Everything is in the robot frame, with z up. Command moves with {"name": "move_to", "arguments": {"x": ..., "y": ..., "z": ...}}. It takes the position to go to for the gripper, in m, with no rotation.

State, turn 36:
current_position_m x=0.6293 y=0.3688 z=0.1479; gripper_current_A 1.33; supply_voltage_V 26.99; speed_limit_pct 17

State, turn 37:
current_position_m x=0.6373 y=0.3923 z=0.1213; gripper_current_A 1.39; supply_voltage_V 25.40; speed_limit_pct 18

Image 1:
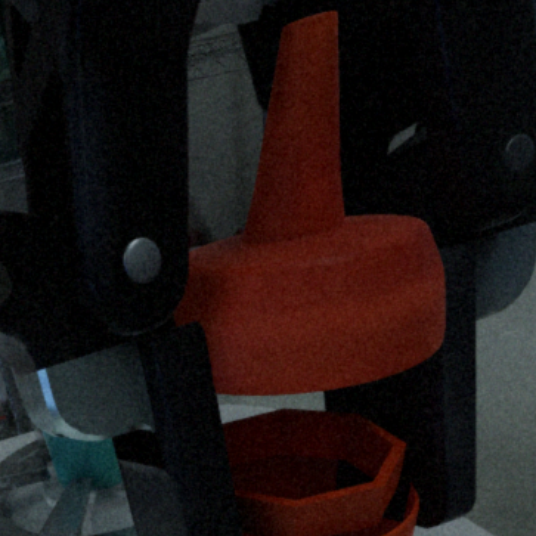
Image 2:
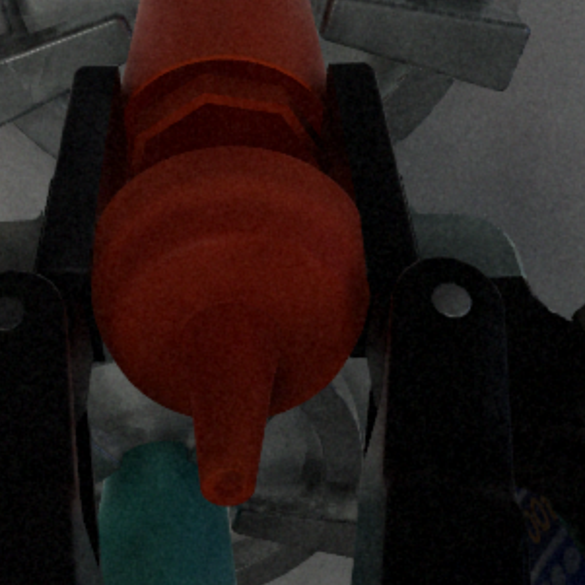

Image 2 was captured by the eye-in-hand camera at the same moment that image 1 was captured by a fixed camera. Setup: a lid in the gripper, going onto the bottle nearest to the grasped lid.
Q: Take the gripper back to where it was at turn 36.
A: {"name": "move_to", "arguments": {"x": 0.6293, "y": 0.3688, "z": 0.1479}}

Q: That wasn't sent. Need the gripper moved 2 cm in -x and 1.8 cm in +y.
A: {"name": "move_to", "arguments": {"x": 0.6173, "y": 0.4103, "z": 0.1213}}
